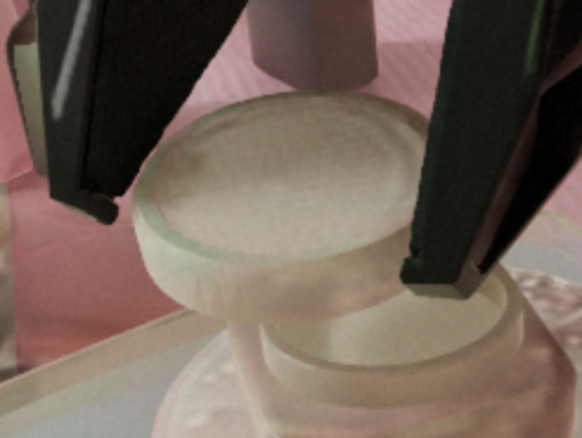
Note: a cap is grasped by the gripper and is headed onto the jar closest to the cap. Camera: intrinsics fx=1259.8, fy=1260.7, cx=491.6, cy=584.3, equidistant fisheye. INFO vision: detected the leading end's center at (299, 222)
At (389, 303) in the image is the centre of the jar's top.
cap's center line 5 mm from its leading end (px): (293, 181)
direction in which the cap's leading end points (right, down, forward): [0.01, 0.58, 0.81]
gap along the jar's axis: 0.0087 m
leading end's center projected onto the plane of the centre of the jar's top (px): (311, 298)
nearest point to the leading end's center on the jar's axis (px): (380, 226)
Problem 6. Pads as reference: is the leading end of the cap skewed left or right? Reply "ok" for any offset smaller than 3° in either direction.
ok
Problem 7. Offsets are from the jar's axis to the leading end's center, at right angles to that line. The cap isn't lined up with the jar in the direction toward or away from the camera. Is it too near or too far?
Too far
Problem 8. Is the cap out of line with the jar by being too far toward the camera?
No
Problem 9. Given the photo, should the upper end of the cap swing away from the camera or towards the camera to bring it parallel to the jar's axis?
away
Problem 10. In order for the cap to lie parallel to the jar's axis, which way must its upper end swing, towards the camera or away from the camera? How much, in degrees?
away, 10°
